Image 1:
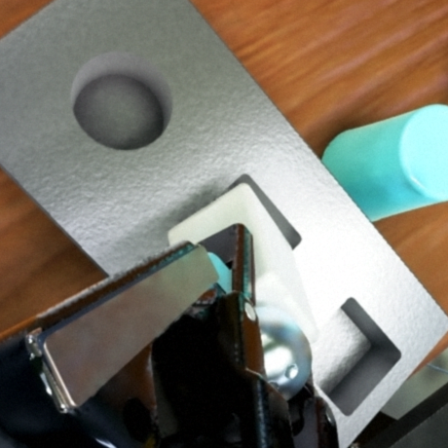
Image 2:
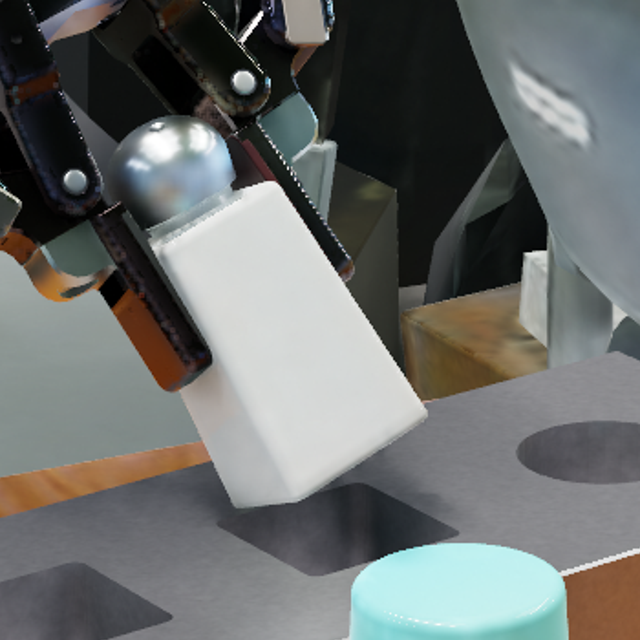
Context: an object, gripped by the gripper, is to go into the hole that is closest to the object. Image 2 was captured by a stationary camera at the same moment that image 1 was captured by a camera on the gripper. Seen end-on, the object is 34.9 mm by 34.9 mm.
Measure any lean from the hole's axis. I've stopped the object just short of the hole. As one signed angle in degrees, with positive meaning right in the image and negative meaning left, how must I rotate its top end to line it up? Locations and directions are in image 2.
27.1°
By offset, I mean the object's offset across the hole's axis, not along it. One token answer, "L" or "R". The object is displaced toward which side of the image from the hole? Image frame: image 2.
L
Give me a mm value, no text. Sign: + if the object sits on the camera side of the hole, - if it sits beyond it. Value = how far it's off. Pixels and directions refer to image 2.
-8.2
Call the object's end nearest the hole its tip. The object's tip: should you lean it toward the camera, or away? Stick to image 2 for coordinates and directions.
away
